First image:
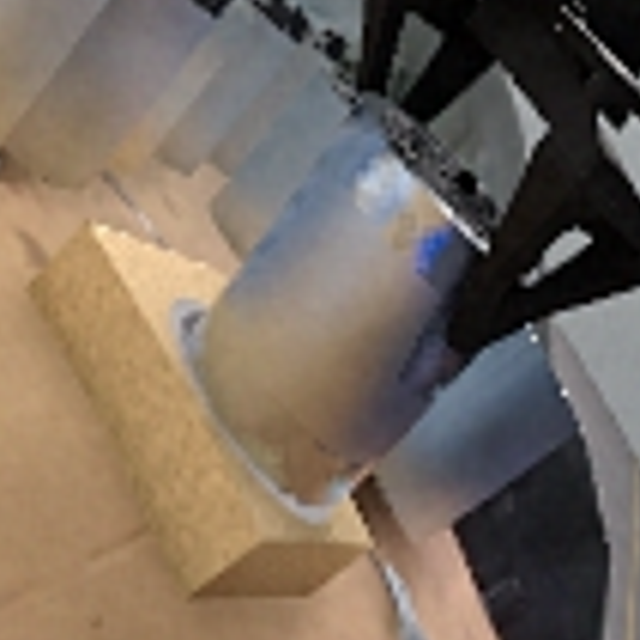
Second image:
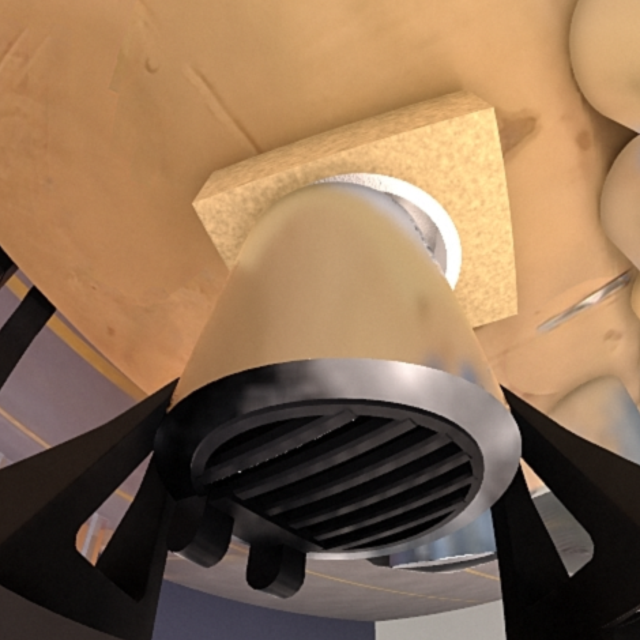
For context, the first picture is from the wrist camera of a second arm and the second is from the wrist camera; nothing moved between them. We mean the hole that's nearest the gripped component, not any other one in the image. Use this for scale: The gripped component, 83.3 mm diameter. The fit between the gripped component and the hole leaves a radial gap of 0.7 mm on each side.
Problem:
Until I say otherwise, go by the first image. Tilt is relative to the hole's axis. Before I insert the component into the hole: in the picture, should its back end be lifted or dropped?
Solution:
Dropped
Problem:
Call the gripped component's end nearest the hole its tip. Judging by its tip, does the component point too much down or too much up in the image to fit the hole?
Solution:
down
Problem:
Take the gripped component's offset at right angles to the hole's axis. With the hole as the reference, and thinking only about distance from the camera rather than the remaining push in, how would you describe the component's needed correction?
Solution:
Further from the camera
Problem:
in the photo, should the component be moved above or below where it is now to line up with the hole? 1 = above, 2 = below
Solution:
1
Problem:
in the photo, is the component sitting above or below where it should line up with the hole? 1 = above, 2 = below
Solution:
2
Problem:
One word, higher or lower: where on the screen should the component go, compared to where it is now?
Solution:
higher
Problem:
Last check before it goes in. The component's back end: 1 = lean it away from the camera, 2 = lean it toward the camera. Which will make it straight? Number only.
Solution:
1
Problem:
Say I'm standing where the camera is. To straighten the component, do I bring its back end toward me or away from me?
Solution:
Away
